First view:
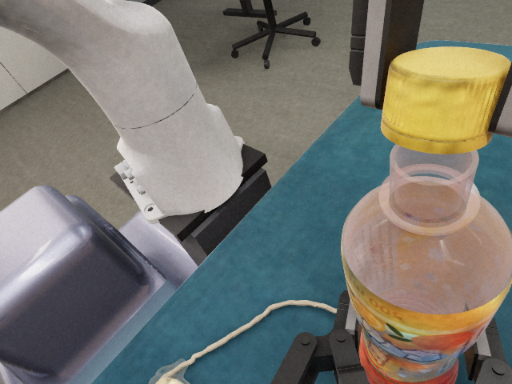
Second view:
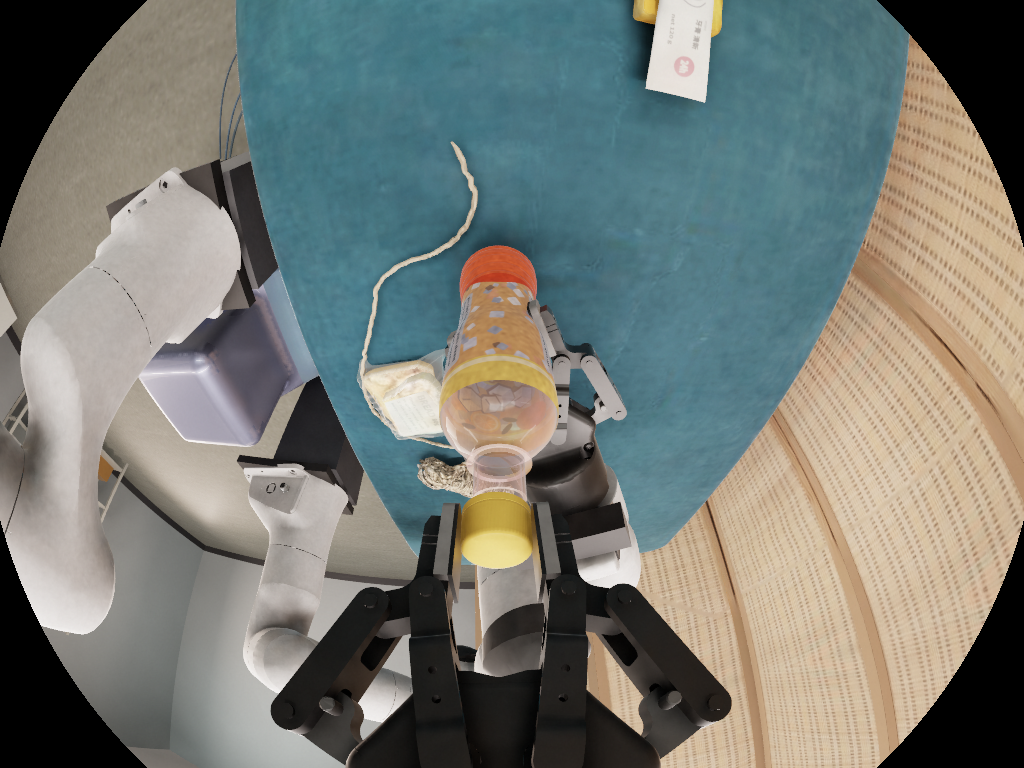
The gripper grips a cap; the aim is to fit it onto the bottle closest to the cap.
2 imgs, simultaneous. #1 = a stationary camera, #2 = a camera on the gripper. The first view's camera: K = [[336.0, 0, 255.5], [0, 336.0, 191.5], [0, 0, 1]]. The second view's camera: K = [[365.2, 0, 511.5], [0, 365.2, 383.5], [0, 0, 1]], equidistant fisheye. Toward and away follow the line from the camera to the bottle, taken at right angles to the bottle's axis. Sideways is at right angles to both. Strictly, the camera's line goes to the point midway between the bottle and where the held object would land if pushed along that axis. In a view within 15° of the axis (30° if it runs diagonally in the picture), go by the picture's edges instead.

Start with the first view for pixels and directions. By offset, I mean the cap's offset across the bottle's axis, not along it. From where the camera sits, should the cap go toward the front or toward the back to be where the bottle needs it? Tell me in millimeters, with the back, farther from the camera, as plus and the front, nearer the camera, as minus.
-3.0 mm

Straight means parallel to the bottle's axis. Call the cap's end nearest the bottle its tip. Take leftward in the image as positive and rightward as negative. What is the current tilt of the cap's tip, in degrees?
3.7°

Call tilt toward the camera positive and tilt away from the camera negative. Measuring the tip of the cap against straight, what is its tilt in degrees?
+13.5°

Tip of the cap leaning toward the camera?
Yes

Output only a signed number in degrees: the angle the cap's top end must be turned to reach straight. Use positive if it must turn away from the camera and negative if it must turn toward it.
-13.5

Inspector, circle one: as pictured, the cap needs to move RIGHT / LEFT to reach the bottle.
Right
